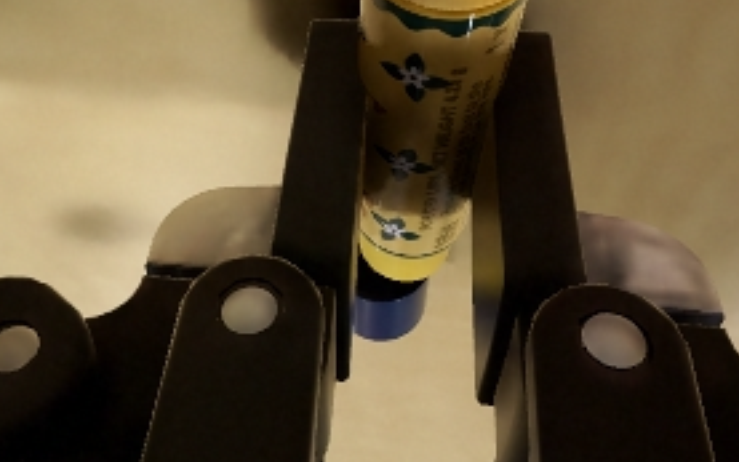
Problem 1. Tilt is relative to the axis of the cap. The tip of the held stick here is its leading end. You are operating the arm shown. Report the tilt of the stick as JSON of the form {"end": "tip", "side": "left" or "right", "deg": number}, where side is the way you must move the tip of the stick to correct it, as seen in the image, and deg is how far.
{"end": "tip", "side": "right", "deg": 2.2}
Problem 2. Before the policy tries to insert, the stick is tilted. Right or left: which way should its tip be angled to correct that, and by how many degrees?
Right, 2.2 degrees
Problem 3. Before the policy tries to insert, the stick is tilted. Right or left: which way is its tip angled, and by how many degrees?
Left, 2.2 degrees
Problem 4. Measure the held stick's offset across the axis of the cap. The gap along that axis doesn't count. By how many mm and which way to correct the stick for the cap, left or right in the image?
3.4 mm left
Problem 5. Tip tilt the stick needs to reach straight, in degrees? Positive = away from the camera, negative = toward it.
-4.6°
